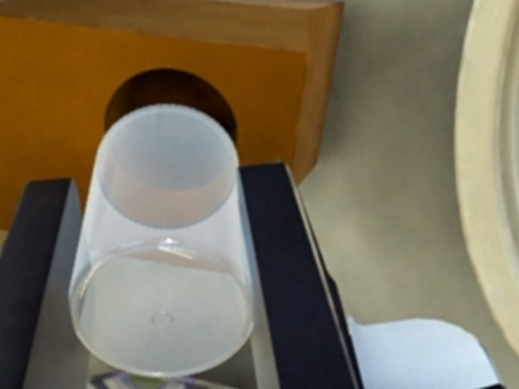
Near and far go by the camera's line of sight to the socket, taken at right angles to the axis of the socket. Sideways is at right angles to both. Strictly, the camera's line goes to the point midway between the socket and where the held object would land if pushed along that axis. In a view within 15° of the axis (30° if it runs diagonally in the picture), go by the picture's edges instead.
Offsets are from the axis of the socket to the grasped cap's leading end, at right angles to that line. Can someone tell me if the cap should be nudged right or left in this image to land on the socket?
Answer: It should be nudged left.

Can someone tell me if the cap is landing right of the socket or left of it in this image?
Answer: It's landing right of it.

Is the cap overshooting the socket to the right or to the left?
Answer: right

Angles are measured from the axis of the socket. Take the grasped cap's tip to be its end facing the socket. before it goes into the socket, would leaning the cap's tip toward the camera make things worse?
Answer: no

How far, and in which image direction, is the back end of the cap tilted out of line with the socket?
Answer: 10° to the right

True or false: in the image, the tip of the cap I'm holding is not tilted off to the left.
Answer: False

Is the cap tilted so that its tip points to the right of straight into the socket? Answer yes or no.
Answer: no
